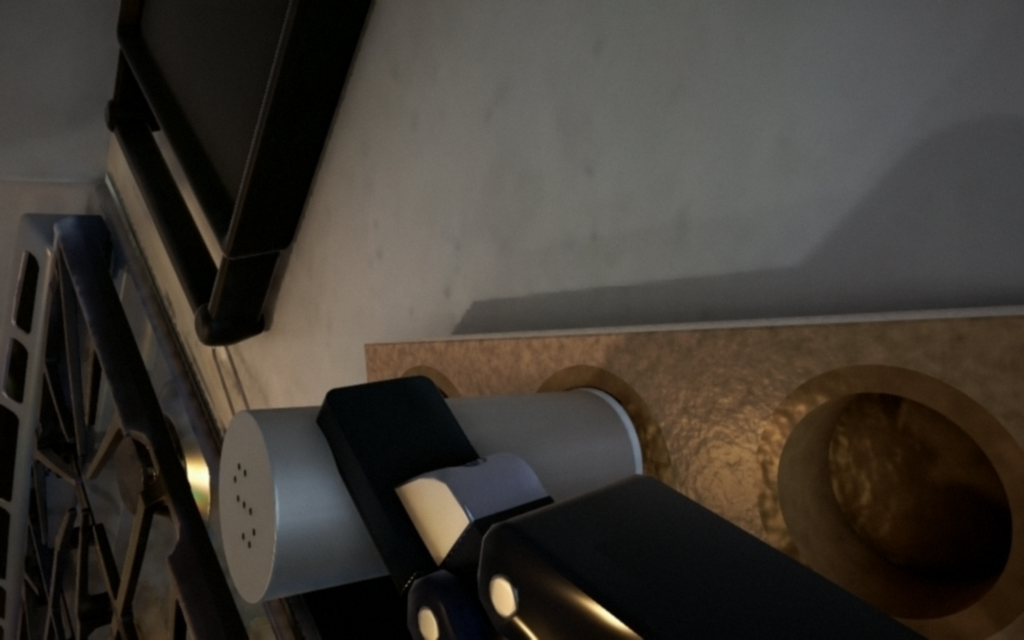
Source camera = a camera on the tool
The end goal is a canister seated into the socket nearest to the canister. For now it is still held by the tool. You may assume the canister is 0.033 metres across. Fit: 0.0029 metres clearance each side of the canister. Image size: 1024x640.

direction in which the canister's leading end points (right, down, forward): [0.80, 0.01, 0.60]
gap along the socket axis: 3.5 mm
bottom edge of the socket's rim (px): (614, 545)

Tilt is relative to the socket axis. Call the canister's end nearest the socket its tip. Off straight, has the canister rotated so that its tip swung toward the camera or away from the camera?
Toward the camera
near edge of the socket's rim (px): (650, 447)
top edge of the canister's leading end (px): (576, 390)
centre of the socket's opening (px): (590, 465)

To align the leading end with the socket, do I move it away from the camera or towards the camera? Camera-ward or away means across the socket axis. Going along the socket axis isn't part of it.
away

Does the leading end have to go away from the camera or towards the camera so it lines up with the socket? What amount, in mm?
4.6 mm away
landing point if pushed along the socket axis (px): (602, 455)
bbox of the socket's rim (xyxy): [535, 385, 654, 545]
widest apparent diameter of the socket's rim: 165 px
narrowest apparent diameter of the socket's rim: 114 px
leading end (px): (592, 458)

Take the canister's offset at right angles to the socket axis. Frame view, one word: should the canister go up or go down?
down

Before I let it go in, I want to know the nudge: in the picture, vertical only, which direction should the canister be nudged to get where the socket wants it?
Down

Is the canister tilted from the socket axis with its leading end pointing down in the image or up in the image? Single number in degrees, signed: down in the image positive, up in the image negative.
6

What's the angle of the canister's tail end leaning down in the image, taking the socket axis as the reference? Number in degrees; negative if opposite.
-6
